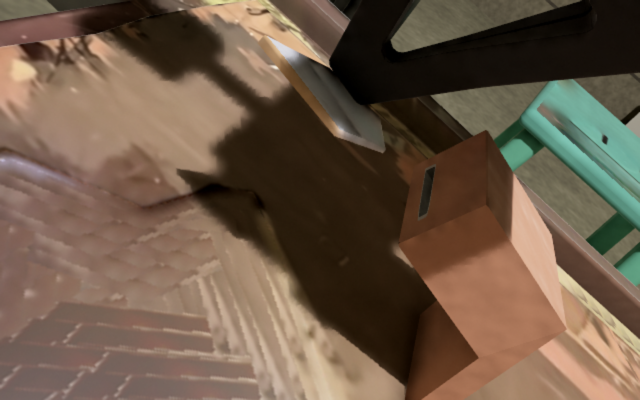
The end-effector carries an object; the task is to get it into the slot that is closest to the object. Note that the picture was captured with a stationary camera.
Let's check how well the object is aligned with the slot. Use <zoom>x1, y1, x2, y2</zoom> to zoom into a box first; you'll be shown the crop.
<zoom>100, 0, 480, 380</zoom>
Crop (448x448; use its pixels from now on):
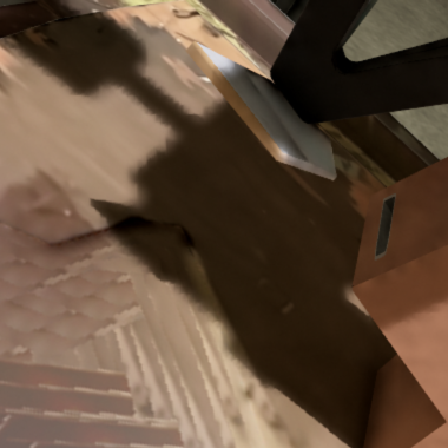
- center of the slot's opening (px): (385, 224)
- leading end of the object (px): (335, 170)
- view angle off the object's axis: 69 degrees
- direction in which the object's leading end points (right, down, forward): [0.75, 0.57, 0.33]
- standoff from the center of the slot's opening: 19 mm
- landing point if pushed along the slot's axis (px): (379, 234)
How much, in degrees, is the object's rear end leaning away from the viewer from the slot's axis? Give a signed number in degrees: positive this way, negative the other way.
-4
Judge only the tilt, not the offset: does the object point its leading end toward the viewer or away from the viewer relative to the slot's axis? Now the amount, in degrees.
away, 4 degrees
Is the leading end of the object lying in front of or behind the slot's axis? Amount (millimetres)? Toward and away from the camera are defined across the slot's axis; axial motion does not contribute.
in front, 3 mm
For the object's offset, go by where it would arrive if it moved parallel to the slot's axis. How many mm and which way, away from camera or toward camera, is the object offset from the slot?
3 mm toward the camera.
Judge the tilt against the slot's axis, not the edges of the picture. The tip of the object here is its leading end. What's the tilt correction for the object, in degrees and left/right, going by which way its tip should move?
14° left
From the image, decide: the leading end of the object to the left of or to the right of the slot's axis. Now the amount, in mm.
left, 2 mm
